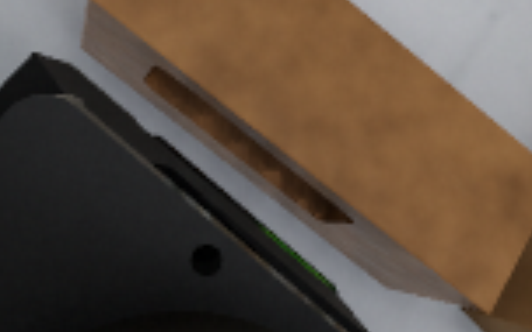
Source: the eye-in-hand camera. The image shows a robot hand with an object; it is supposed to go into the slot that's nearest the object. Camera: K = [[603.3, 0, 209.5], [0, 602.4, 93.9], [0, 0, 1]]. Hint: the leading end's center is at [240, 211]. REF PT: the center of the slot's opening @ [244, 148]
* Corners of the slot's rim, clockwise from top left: [155, 61], [360, 223], [319, 221], [141, 81]
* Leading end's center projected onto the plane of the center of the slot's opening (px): [272, 164]

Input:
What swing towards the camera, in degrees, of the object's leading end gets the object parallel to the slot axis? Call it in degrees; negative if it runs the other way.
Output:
0

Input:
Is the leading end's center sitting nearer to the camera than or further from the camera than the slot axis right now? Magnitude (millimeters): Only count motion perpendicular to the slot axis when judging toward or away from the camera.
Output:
Unclear from this view: somewhere between 12.0 mm nearer and 6.0 mm further. A closer look or another angle would help.

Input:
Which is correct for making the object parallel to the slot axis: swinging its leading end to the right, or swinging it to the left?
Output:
Left

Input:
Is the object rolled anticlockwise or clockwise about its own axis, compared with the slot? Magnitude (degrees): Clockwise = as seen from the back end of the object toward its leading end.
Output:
Anticlockwise, 2 deg

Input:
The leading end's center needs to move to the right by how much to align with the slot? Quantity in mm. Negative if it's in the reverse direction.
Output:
-9.7
